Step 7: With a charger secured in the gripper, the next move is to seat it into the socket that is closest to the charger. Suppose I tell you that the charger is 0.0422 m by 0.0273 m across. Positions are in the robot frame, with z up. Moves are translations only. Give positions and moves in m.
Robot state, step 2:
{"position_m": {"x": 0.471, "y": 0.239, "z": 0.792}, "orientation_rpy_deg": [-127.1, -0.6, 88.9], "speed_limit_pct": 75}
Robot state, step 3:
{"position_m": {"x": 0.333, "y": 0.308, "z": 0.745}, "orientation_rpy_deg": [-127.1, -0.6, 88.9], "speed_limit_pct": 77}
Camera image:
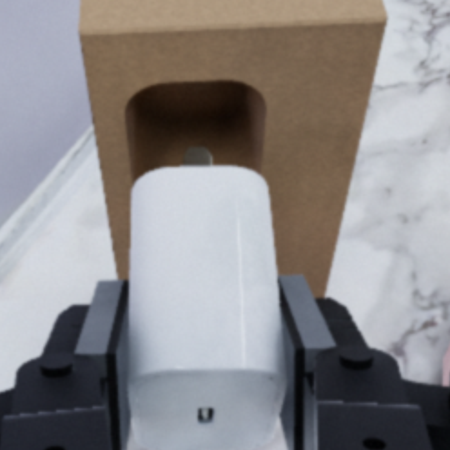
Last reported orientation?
[-127.1, -0.6, 88.9]

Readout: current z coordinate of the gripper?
0.745 m

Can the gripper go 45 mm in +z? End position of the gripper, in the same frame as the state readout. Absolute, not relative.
{"x": 0.333, "y": 0.308, "z": 0.790}
